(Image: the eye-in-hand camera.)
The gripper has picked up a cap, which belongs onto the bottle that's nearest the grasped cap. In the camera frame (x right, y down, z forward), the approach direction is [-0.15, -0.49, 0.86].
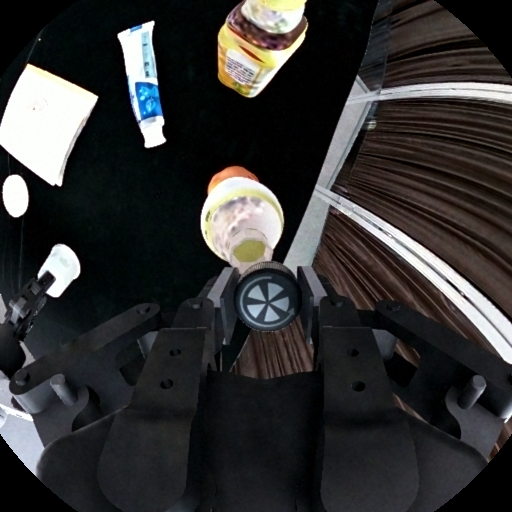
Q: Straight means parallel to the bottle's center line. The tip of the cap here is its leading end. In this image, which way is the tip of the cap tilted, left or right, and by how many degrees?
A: Right, 7 degrees
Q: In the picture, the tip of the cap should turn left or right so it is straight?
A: left
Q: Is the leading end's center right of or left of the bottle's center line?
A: right
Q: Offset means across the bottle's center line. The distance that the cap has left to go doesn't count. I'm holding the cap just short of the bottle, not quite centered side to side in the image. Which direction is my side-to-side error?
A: Rightward.
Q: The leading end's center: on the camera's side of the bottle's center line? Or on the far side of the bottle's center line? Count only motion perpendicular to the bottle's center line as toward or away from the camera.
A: far side
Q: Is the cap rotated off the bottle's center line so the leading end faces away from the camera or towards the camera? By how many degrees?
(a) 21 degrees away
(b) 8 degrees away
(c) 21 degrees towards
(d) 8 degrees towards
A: a
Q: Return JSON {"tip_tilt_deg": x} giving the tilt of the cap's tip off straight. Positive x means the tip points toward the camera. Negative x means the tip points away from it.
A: {"tip_tilt_deg": -21}
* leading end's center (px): [268, 290]
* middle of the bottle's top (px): [251, 257]
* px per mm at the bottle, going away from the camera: 1.5
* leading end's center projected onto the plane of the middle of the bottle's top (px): [261, 269]
